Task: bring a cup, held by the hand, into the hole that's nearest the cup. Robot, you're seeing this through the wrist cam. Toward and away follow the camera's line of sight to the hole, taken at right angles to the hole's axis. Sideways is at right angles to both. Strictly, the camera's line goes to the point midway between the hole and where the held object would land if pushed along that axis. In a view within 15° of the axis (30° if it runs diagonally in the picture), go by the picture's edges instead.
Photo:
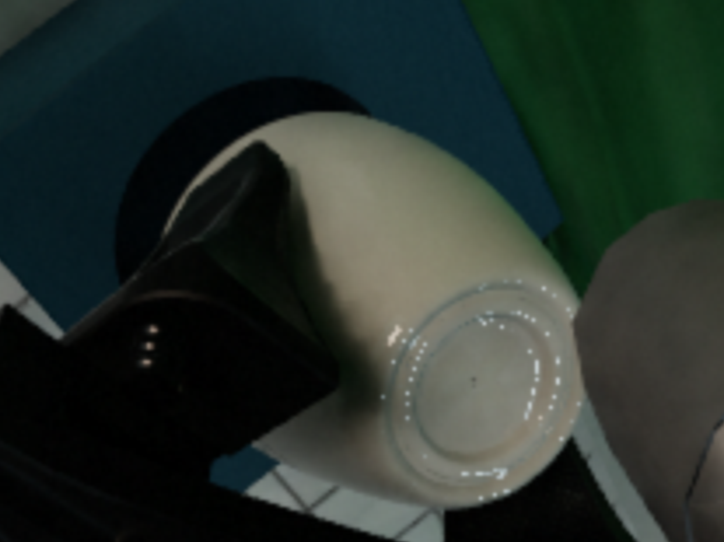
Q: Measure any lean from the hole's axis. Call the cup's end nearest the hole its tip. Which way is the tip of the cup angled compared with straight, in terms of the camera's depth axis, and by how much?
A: Away from the camera, 10.9°

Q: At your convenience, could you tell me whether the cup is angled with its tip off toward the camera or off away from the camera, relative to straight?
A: Away

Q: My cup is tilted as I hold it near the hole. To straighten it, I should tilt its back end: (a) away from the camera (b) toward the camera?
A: a

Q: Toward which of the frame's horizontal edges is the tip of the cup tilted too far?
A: Toward the bottom edge

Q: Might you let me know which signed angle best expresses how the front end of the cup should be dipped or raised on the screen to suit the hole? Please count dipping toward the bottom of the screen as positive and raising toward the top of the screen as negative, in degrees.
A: -3.6°

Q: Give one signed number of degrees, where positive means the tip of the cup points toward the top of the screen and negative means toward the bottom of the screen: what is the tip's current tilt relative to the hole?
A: -3.6

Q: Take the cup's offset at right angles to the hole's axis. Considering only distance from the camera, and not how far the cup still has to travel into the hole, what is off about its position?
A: It is too far from the camera

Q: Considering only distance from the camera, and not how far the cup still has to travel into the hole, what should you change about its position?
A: Move it closer to the camera
